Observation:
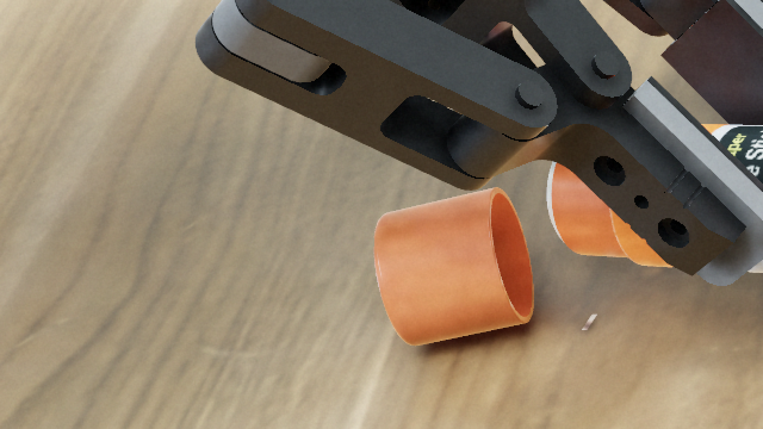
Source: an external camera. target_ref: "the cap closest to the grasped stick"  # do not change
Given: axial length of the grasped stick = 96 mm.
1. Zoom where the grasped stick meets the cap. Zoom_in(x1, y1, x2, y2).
zoom_in(320, 30, 690, 400)
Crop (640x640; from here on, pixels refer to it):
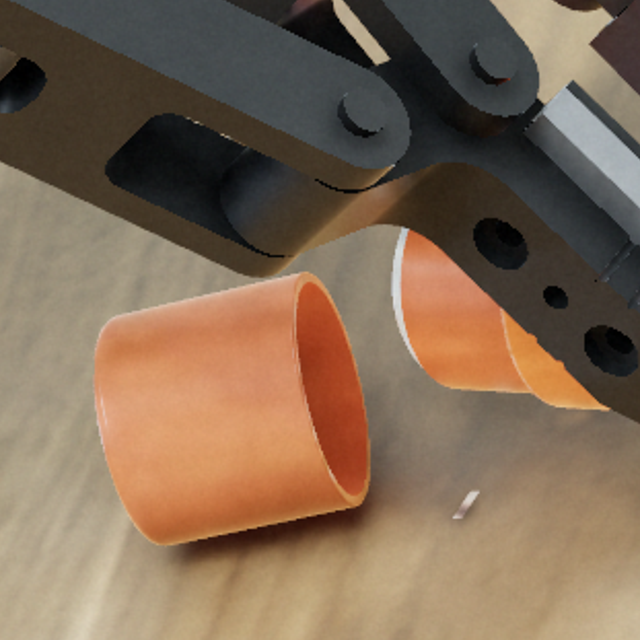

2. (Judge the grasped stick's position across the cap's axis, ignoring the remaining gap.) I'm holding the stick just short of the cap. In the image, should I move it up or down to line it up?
down

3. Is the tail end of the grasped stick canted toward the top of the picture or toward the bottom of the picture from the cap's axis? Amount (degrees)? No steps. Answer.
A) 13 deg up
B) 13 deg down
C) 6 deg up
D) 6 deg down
B

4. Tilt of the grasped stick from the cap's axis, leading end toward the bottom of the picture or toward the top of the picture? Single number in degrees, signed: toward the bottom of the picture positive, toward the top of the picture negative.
-13

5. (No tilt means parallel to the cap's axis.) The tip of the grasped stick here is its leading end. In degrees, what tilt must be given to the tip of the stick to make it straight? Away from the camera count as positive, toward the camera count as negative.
-23°

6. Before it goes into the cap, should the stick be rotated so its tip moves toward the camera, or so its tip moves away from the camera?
It should be rotated so its tip moves toward the camera.
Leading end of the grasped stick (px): (445, 278)
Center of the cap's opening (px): (332, 388)
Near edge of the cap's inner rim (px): (305, 395)
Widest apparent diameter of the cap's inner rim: 218 px
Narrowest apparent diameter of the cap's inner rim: 54 px
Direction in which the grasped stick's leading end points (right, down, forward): [-0.78, -0.04, 0.62]
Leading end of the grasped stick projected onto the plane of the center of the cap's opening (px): (317, 307)
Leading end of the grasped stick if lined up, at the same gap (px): (460, 360)
